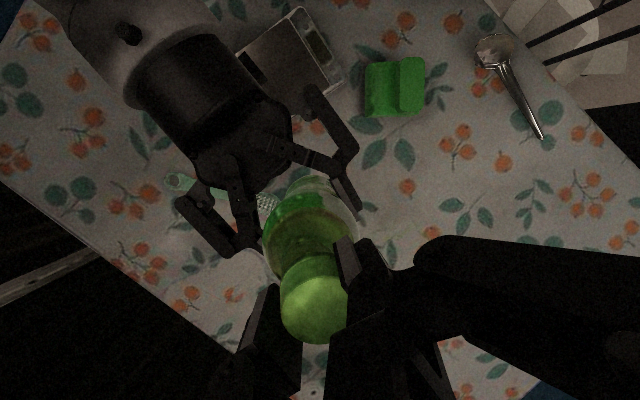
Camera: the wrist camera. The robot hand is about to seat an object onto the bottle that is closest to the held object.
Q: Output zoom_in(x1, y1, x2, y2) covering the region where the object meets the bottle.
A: zoom_in(230, 220, 400, 390)
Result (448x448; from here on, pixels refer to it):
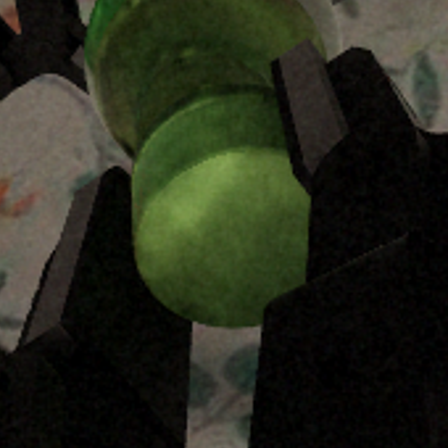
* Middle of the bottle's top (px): (205, 154)
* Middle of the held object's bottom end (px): (232, 170)
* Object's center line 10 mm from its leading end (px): (239, 212)
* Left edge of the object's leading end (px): (131, 172)
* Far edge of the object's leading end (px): (225, 251)
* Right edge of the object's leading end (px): (329, 167)
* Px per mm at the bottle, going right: 5.7
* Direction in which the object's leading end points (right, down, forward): [-0.12, -0.34, 0.93]
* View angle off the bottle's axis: 24 degrees
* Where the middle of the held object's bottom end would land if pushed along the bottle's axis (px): (232, 123)

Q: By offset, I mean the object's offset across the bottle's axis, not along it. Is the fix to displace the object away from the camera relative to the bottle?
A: Yes

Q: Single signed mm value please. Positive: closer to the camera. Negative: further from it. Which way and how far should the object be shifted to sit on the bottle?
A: -5.8

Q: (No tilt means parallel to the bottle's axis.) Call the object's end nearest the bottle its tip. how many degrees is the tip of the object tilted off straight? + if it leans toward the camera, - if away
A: +10°

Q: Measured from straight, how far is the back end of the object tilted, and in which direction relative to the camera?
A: 10°, away from the camera

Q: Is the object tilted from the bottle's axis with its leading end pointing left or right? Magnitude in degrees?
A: 7 degrees left

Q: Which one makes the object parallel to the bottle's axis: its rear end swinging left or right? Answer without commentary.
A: Left
